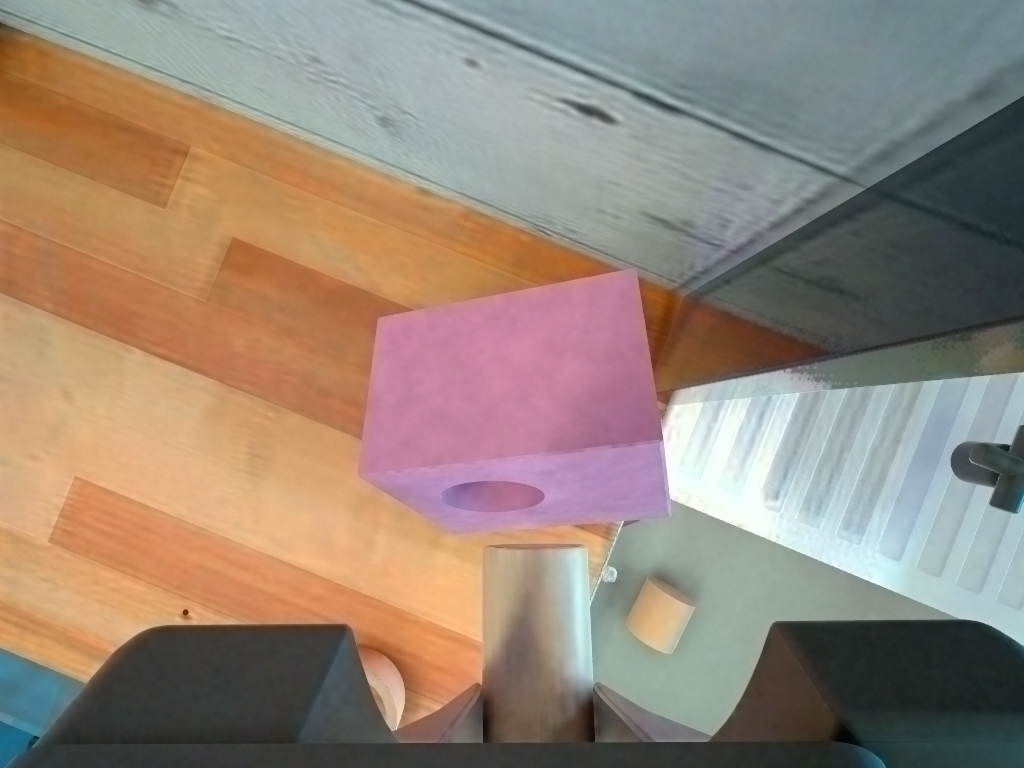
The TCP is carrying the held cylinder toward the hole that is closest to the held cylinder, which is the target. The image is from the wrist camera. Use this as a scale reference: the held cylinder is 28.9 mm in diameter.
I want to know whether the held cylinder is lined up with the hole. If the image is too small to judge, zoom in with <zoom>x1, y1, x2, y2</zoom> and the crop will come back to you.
<zoom>300, 338, 730, 768</zoom>
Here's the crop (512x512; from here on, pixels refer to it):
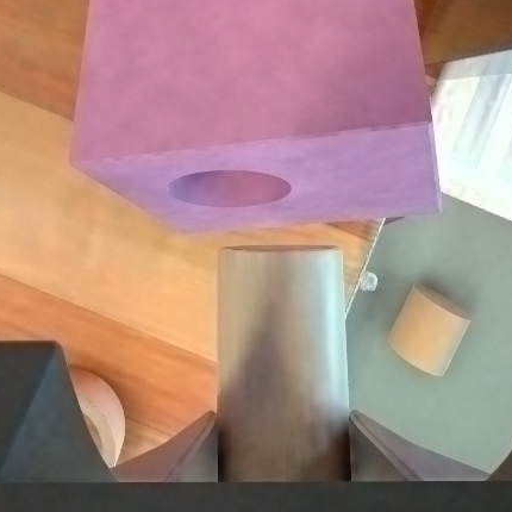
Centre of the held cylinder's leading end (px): (279, 246)
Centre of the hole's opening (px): (229, 190)
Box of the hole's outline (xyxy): [167, 170, 291, 207]
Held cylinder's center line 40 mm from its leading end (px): (283, 439)
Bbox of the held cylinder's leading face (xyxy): [217, 244, 341, 249]
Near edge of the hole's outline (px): (226, 170)
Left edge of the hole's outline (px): (167, 191)
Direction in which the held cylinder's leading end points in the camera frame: [-0.01, -0.97, 0.25]
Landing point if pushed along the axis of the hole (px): (277, 188)
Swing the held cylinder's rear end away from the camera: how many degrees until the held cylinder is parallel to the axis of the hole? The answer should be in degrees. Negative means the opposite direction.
-14
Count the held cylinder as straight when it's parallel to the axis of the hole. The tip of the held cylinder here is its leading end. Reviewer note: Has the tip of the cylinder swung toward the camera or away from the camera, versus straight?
The tip has swung 14° toward the camera.
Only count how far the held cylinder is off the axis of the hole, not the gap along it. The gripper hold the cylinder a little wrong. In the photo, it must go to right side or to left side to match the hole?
Left side
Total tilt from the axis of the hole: 14°
